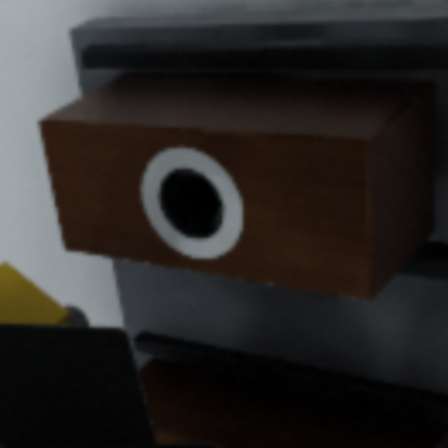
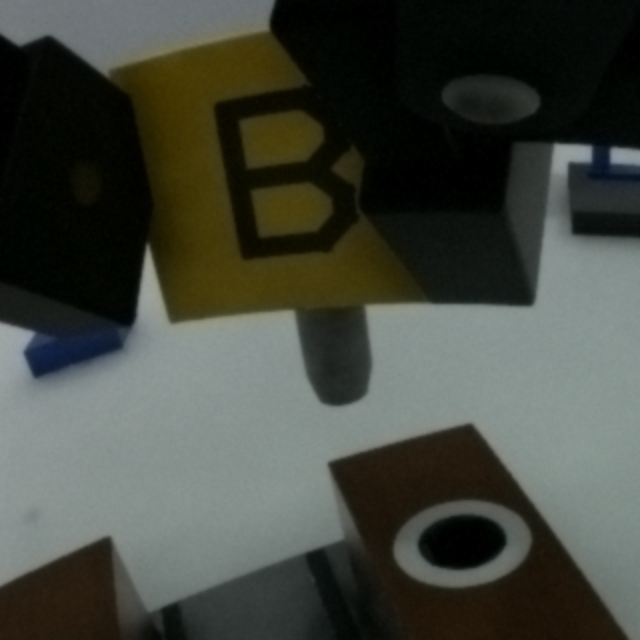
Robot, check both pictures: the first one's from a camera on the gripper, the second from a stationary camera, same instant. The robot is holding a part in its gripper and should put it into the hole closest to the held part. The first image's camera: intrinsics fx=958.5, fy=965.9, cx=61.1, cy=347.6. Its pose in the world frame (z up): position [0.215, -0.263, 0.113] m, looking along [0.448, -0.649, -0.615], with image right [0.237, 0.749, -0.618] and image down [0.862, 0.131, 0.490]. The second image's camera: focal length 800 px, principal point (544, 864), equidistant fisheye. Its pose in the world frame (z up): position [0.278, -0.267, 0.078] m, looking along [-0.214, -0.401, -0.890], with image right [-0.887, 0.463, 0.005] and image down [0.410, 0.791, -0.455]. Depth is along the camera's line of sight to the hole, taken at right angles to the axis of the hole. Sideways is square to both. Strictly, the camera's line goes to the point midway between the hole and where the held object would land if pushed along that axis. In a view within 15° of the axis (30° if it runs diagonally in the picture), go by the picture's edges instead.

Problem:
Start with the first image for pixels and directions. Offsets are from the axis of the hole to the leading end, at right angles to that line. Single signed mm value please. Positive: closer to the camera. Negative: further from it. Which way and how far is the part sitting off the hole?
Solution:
-10
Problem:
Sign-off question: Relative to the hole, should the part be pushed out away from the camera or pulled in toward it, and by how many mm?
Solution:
In toward the camera, 10 mm
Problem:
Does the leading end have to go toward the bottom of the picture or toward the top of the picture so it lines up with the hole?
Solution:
Up
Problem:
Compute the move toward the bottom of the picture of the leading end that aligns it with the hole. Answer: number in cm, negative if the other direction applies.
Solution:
-0.3
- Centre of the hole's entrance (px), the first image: (191, 204)
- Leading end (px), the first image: (76, 321)
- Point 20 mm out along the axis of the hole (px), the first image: (89, 280)
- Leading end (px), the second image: (343, 396)
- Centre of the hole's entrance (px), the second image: (462, 541)
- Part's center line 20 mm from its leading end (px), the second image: (313, 194)
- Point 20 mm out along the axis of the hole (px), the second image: (447, 369)
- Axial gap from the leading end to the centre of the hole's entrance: 1.7 cm
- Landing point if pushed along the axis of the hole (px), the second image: (369, 529)
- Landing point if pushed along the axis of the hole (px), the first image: (156, 259)
